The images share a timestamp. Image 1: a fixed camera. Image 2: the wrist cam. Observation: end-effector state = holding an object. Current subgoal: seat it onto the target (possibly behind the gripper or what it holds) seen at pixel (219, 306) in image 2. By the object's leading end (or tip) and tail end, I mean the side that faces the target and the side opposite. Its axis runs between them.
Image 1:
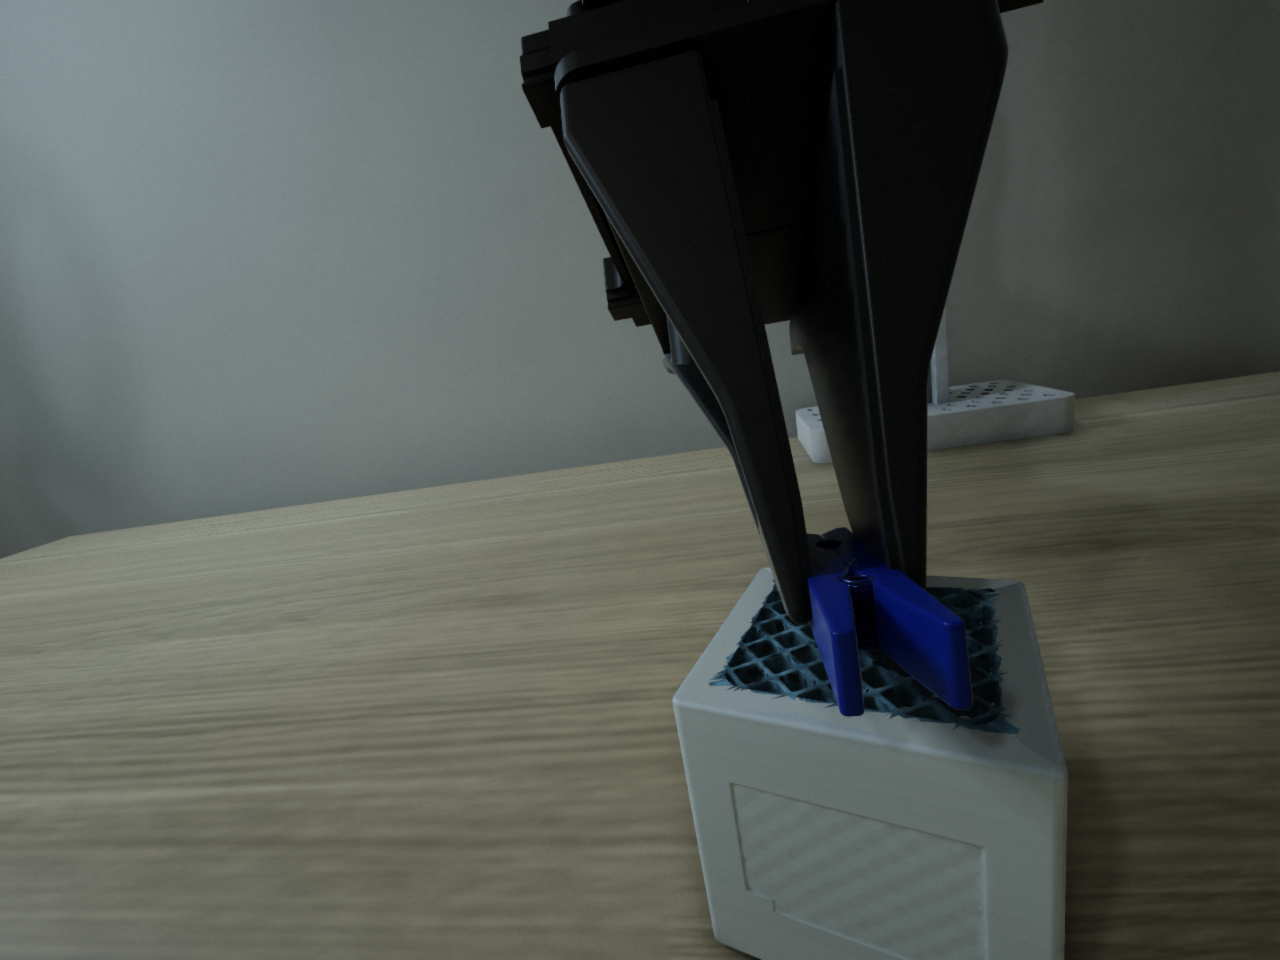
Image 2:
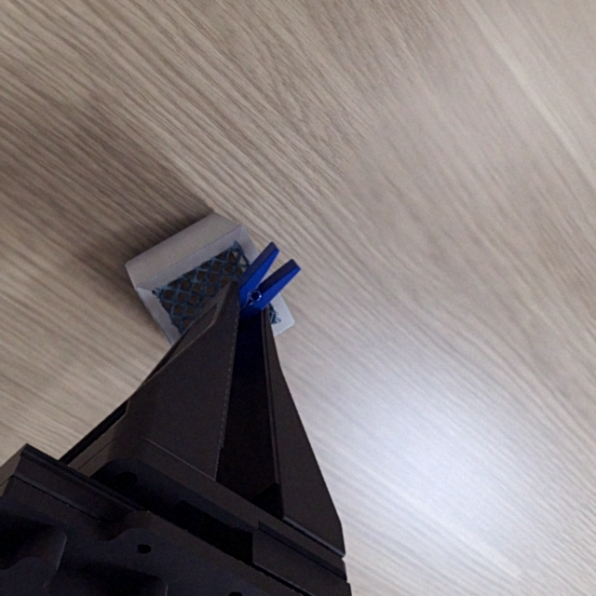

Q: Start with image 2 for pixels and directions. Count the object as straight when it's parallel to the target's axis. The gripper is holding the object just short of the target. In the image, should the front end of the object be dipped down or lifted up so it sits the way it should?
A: down
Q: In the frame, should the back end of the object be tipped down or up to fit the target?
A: up
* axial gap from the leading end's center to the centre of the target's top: 4.1 mm
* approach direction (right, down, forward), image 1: [0.17, 0.96, 0.24]
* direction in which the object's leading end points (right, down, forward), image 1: [0.14, 0.99, 0.07]
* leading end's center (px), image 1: [849, 625]
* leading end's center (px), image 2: [236, 303]
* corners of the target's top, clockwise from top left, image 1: [760, 565], [1025, 578], [1074, 780], [666, 702]
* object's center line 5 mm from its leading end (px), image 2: [238, 309]
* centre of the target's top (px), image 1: [861, 635]
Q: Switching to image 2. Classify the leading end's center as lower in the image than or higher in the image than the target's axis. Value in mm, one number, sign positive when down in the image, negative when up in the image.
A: -1.7
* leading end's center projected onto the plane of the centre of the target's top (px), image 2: [233, 299]
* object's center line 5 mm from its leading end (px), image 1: [845, 586]
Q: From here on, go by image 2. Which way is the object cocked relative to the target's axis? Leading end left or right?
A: right
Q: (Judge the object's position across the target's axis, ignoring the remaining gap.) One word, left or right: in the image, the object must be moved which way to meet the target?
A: left
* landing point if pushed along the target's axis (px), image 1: [852, 654]
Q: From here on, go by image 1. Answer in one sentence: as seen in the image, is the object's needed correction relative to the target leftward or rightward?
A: Its needed correction is rightward.
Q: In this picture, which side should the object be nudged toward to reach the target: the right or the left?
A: It should be nudged toward the right.
